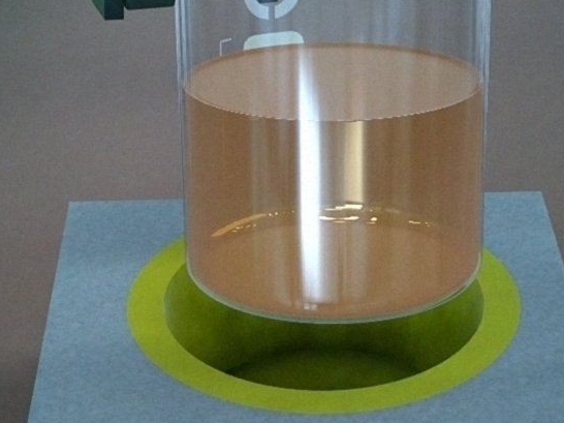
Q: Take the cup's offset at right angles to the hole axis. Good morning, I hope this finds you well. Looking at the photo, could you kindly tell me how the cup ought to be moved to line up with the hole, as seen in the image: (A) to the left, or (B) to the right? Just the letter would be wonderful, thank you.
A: A
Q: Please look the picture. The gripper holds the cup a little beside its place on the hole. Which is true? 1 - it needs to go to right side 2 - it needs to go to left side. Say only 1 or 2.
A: 2
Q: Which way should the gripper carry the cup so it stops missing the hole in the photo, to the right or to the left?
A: It should carry it to the left.
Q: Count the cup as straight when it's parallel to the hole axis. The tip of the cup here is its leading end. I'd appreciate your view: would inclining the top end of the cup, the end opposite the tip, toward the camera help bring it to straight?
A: Yes
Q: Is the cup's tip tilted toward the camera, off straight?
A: Yes.
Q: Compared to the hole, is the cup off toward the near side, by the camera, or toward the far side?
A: Toward the far side, 3 mm.
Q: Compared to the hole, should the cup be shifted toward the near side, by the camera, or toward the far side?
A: Toward the near side, 3 mm.
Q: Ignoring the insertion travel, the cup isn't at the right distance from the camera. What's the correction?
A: Bring it closer to the camera.
